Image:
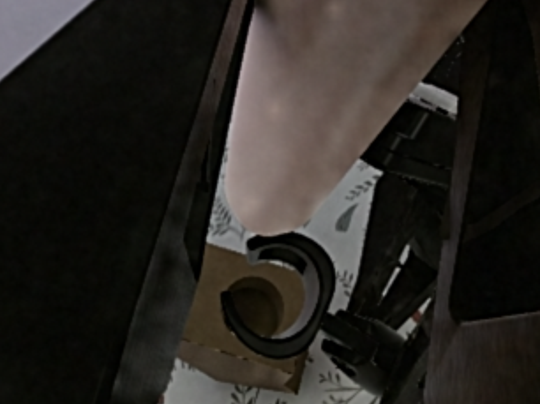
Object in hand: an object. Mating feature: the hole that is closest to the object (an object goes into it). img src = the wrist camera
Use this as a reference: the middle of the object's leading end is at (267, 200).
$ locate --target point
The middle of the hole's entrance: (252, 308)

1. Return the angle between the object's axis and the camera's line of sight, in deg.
14°
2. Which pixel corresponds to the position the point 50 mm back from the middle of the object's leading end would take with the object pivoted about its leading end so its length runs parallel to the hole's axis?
(290, 135)
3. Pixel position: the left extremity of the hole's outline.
(221, 306)
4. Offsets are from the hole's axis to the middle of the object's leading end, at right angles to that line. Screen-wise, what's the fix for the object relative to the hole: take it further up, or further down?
Take it further up on the screen.
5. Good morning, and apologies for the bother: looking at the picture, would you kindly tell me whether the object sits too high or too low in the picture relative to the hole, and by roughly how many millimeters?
Too low, by 9.3 mm
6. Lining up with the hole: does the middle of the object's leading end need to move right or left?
Right
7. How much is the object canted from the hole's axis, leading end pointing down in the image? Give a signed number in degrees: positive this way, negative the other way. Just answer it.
-8
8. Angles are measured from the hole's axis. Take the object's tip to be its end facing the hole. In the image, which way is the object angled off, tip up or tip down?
Tip up
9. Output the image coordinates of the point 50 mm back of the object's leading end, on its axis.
(285, 158)
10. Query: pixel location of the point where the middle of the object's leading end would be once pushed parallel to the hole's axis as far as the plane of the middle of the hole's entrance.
(222, 323)
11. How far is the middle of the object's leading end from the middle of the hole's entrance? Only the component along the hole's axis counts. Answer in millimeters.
Hard to tell when looking along the axis: roughly 172 to 217 mm. A side view would help.
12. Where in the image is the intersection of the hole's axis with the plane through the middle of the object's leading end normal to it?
(316, 177)
